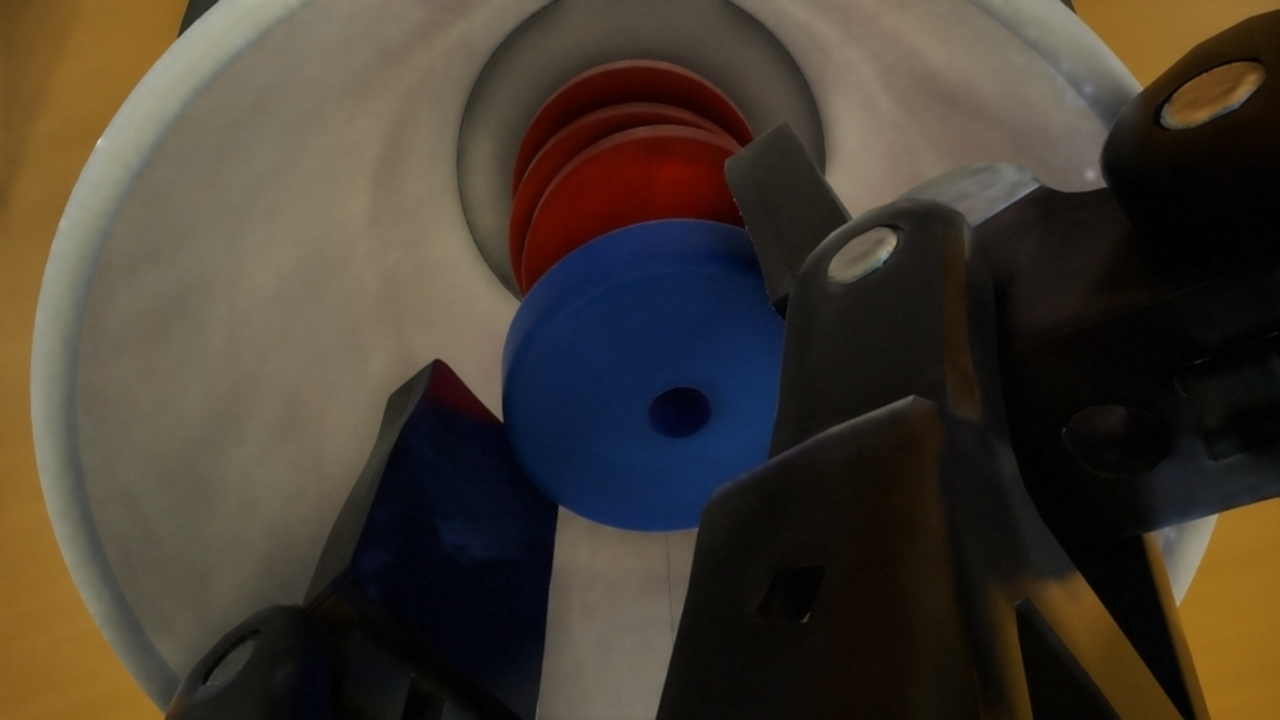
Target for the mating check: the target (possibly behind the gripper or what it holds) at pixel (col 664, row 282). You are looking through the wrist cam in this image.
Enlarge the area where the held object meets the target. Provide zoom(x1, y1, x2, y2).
zoom(480, 0, 1100, 620)
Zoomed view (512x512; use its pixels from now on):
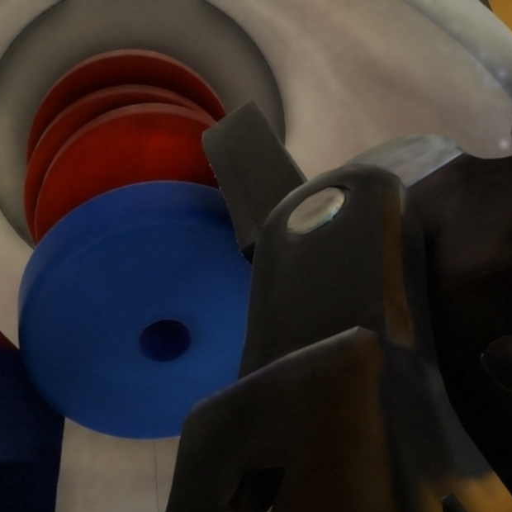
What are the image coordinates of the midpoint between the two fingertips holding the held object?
x=125, y=271
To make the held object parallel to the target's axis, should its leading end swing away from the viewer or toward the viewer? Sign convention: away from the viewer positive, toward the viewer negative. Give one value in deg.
12
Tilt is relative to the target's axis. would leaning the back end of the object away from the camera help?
no
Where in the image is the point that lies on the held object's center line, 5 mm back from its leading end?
x=159, y=318
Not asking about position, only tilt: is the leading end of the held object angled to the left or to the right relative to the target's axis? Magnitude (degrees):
7° left
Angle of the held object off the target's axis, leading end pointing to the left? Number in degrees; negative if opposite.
7
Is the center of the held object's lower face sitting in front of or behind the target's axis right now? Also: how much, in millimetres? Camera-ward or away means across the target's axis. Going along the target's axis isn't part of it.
2.2 mm behind
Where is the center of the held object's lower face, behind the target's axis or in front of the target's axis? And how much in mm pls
2.2 mm behind
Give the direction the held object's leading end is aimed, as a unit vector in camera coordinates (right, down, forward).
[-0.12, -0.58, 0.81]
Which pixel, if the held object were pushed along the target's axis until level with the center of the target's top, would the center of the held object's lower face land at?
x=152, y=246
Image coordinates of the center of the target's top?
x=152, y=233
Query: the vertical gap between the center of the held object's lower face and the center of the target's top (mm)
19.4
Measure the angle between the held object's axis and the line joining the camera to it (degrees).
37
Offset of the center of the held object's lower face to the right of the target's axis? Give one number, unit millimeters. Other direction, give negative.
-0.1
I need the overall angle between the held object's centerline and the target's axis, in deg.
14
